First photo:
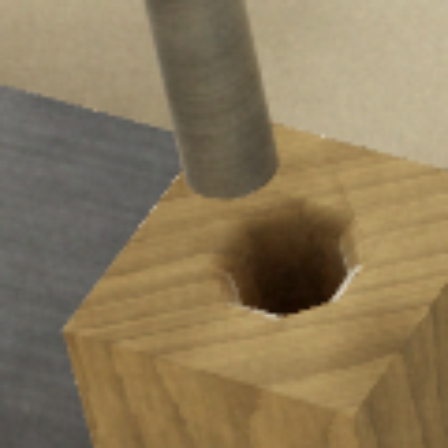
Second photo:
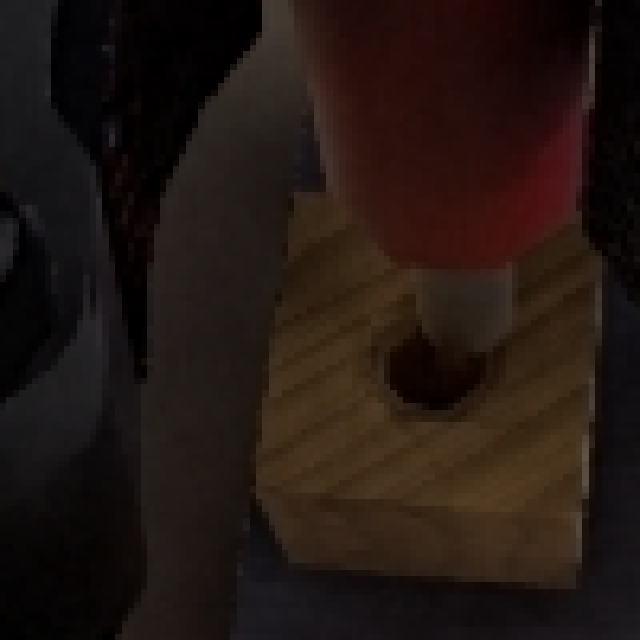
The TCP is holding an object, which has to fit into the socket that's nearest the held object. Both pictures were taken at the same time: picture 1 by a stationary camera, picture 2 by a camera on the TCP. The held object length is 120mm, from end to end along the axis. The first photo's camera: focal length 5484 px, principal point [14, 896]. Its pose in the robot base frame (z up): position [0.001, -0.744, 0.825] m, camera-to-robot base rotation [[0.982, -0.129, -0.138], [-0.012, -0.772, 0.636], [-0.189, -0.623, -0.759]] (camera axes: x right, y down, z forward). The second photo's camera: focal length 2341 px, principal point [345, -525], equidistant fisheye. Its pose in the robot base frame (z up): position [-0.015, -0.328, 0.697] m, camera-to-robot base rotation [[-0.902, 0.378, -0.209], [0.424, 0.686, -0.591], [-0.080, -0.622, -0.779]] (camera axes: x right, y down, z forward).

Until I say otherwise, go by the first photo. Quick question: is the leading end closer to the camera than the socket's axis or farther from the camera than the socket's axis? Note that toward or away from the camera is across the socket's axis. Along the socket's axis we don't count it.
Farther
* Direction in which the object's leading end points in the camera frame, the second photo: [0.06, 0.60, 0.80]
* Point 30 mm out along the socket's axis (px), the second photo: [414, 243]
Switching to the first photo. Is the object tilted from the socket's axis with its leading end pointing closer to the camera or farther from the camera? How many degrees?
Closer, 1.8 degrees
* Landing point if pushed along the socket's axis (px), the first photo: [250, 254]
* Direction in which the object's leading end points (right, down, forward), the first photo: [0.19, 0.64, 0.74]
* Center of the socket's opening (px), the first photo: [287, 257]
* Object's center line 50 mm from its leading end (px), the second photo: [454, 107]
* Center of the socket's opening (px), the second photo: [432, 350]
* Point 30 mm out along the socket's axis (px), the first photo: [234, 6]
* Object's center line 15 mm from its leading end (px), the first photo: [203, 41]
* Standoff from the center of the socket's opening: 10.2 mm
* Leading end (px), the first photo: [232, 171]
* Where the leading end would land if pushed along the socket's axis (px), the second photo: [469, 345]
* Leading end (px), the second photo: [465, 311]
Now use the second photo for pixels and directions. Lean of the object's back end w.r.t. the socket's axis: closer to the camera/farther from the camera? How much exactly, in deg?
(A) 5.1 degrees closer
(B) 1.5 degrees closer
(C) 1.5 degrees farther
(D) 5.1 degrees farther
B
